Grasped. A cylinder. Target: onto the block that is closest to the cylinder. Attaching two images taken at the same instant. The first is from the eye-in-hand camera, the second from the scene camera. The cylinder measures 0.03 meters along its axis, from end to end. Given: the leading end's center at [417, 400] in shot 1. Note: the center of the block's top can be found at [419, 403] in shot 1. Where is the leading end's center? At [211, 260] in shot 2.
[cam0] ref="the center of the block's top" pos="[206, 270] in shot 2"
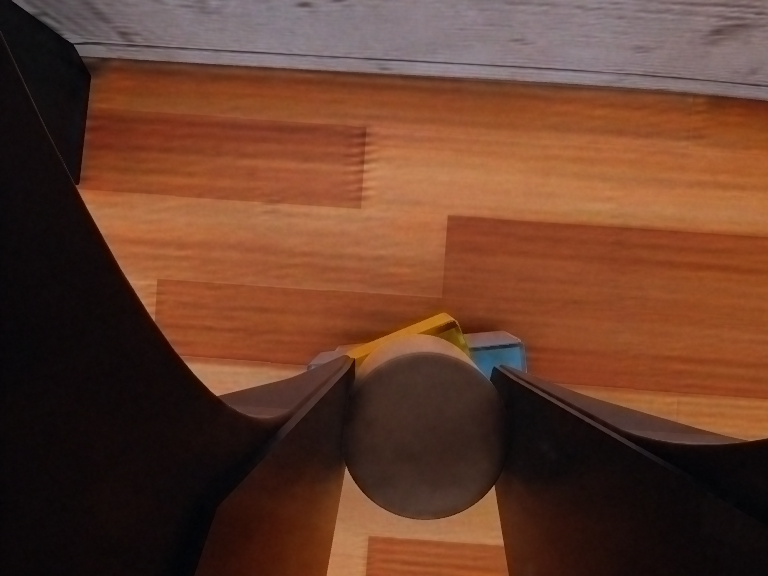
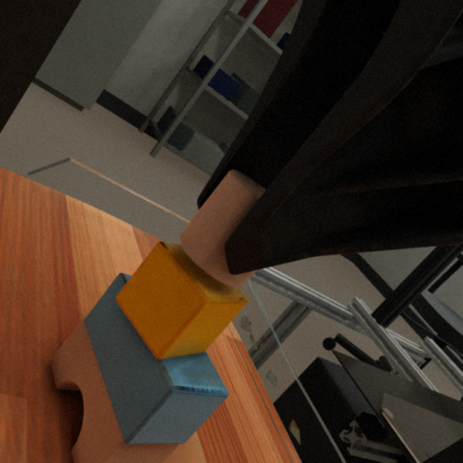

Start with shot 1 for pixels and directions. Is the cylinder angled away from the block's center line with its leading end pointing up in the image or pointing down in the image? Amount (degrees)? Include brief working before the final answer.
Leading end at [417, 400]
30 mm back along its center line: [424, 436]
If it were straight, that would be at [423, 435]
The difference has a component of 0.7 px down in the image
At about 5.85 px/mm, that's 0.7 / 5.85 = 0.1 mm
Its rear end leans asin(0.1 / 30) = 0° that way
=> 0°

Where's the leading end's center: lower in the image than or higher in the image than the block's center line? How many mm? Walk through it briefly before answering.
Leading end at [417, 400], block at [419, 403]
Gap along the axis ≈ 4.7 mm
Pushed straight on, it lands at [416, 396]
Its miss has a component of 7.3 px up in the image
Scale that way ≈ 4.42 px/mm
Offset = 7.3 / 4.42 = 1.7 mm
=> Higher, 1.7 mm

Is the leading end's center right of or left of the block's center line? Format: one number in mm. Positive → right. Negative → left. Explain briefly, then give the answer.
Leading end at [417, 400], block at [419, 403]
Gap along the axis ≈ 4.7 mm
Pushed straight on, it lands at [416, 396]
Its miss has a component of 3.1 px left
Scale that way ≈ 4.44 px/mm
Offset = 3.1 / 4.44 = 0.7 mm
=> -0.7

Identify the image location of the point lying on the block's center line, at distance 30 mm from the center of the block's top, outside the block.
[426, 438]

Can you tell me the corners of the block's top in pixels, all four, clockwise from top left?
[333, 368], [456, 318], [506, 438], [383, 487]

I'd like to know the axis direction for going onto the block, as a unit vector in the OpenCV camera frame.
[0.02, -0.02, 1.00]

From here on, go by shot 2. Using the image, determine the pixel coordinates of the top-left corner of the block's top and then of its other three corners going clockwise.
[158, 238], [204, 246], [251, 300], [208, 299]

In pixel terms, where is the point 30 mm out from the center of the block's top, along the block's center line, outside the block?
[258, 207]

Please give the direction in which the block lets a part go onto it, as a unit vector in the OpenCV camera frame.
[-0.61, 0.75, 0.25]

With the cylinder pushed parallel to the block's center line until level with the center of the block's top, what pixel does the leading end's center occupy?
[203, 270]
